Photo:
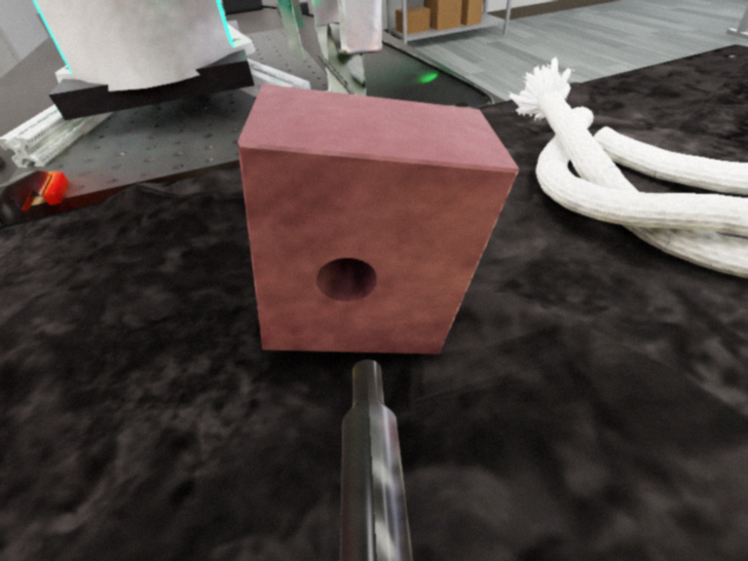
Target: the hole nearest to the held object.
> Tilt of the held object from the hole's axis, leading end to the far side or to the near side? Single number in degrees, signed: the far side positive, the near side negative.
11
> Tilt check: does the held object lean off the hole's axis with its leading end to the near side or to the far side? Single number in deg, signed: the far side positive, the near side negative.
11
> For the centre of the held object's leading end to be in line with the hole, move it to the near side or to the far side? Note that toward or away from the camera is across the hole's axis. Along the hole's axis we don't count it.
Near side
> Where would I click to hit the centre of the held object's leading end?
(366, 369)
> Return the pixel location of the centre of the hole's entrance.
(347, 280)
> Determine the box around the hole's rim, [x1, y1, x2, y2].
[316, 257, 377, 301]
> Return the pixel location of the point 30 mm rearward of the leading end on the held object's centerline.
(374, 521)
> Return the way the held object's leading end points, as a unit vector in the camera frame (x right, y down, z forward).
[-0.05, -0.56, 0.83]
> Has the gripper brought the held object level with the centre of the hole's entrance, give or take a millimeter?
No
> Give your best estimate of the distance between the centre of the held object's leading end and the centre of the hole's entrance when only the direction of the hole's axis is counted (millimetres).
25.5 mm
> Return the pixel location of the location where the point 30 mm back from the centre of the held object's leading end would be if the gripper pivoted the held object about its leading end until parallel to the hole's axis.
(376, 534)
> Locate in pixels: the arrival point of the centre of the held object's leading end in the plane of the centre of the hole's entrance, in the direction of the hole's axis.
(362, 284)
